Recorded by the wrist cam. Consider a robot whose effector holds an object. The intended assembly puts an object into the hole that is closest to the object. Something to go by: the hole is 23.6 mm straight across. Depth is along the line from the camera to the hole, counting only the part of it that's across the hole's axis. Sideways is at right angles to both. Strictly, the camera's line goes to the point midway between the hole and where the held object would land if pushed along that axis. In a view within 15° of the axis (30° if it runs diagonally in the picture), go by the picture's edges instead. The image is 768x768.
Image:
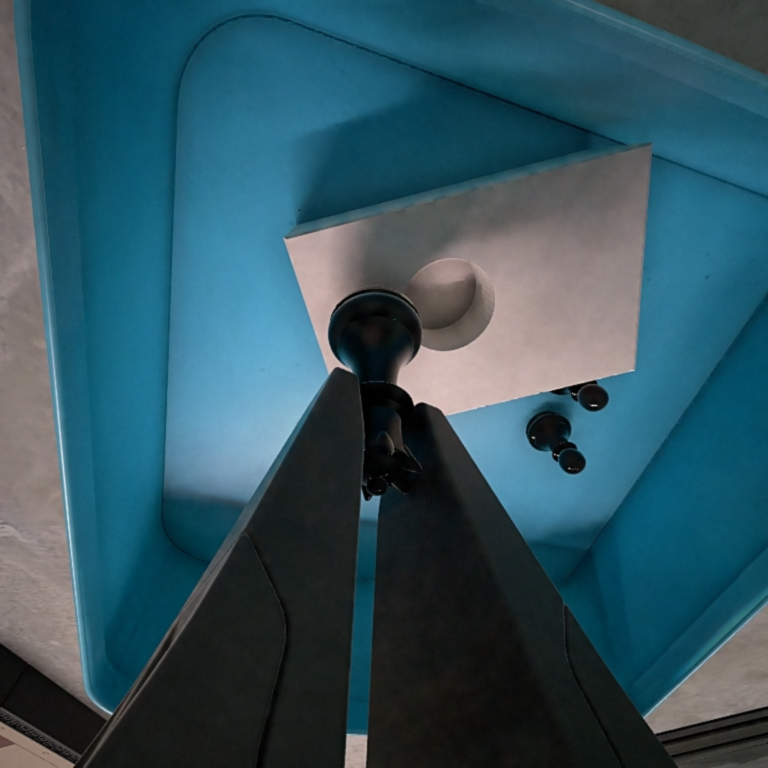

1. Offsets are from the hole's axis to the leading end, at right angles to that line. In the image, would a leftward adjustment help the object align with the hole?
No
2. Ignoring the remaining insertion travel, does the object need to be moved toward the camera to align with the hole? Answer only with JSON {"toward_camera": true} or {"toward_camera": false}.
{"toward_camera": false}
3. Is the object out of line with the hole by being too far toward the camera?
Yes
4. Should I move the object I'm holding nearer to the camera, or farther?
I should move it farther.
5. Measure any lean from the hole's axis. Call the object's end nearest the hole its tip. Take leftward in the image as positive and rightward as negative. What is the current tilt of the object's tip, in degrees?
-10.4°
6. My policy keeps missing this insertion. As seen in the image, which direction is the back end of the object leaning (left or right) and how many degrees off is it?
Left, 10.4 degrees
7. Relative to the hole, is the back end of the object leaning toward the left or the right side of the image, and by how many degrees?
Toward the left side, 10.4 degrees
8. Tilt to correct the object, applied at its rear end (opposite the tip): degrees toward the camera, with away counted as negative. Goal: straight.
14.0°
